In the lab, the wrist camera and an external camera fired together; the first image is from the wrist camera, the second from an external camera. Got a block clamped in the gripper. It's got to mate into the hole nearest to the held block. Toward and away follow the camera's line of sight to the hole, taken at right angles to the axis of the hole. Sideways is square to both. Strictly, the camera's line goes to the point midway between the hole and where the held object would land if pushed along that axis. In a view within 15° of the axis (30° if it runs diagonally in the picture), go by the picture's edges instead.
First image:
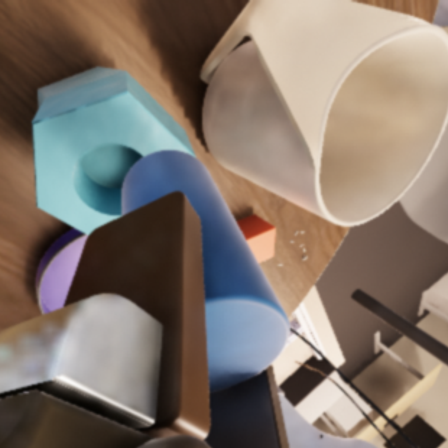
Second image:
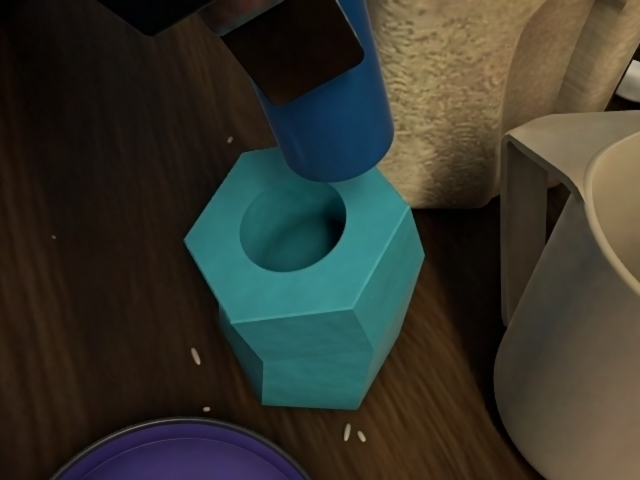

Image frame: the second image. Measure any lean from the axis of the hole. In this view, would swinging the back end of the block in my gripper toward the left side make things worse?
No

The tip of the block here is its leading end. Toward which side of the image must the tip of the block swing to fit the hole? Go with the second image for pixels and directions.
Right

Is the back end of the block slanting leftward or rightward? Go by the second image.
It slants rightward.

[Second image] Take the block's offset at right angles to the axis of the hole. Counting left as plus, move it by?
20.9 mm

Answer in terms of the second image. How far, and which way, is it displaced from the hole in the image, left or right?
20.9 mm right

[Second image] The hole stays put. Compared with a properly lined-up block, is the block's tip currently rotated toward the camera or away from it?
The tip is rotated 3° toward the camera.

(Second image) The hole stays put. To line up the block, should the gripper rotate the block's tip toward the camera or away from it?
Rotate the tip 3° away from the camera.

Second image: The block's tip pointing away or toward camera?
toward
